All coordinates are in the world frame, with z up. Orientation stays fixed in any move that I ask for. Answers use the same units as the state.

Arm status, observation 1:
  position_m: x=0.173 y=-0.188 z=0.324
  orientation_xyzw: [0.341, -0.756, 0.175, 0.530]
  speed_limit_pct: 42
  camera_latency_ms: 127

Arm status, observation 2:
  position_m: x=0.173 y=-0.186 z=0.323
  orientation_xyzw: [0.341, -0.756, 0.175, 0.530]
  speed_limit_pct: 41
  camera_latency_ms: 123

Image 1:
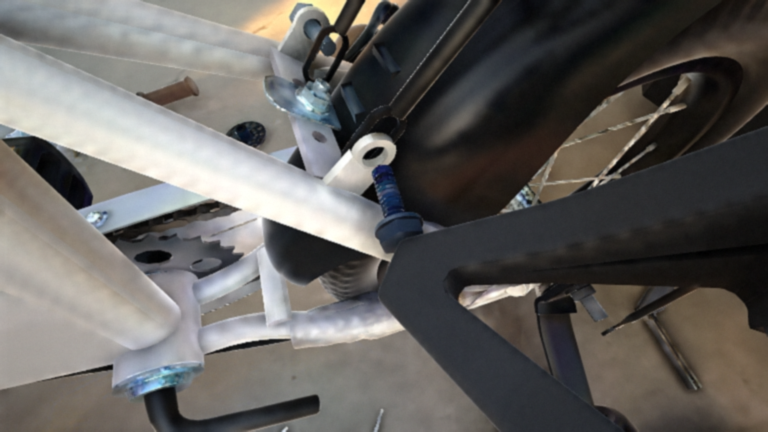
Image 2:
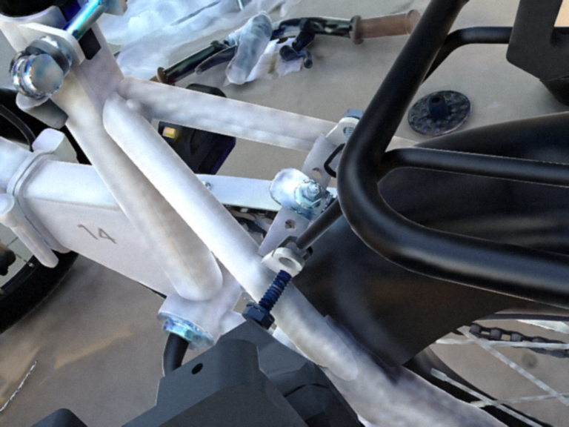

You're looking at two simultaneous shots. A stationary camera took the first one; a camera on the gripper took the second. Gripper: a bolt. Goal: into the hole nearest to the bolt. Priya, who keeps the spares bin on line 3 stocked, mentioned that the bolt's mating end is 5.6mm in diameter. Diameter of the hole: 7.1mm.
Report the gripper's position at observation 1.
x=0.173 y=-0.188 z=0.324

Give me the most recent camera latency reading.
123 ms
